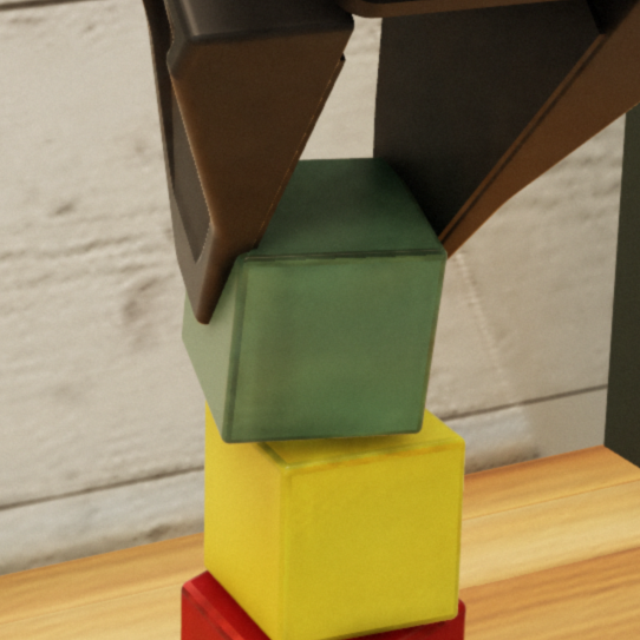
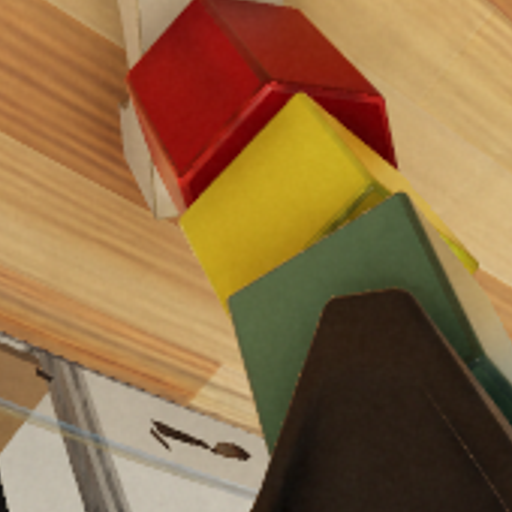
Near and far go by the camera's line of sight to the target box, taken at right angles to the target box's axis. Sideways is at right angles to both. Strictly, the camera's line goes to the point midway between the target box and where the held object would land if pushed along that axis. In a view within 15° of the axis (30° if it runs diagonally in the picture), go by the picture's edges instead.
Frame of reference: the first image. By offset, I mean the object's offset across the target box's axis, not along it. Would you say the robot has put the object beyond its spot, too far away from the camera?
No

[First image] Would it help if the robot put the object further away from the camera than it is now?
Yes

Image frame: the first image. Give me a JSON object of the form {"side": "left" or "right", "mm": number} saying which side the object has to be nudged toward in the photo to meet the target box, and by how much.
{"side": "right", "mm": 5}

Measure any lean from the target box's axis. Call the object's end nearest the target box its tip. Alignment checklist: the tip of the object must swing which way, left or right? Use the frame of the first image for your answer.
right

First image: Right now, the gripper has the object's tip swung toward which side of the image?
Left

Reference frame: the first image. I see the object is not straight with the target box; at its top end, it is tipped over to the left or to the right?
It is tipped to the right.

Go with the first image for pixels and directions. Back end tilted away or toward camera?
toward

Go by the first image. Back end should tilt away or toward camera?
away

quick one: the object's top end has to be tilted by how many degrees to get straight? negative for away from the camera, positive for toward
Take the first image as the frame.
-9°

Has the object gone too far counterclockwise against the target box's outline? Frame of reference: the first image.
No
